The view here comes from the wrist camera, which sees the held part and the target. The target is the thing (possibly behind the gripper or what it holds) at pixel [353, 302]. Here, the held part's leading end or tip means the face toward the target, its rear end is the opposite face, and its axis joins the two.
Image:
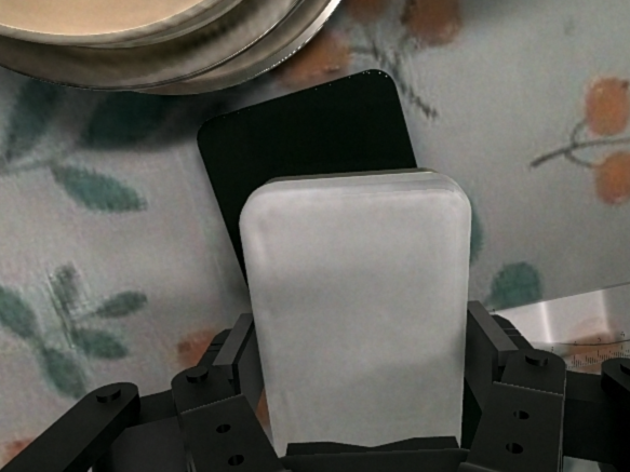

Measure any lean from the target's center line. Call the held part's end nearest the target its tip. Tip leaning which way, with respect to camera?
Toward the camera.
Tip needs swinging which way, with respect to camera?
Away from the camera.
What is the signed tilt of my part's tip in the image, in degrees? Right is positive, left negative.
6°
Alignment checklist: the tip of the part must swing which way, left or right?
left
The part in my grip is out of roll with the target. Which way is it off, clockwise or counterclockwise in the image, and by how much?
Clockwise, by 12°.
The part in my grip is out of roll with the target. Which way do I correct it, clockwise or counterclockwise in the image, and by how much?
Counterclockwise, by 12°.
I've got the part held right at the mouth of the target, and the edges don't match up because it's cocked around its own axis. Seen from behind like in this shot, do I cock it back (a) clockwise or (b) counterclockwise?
b
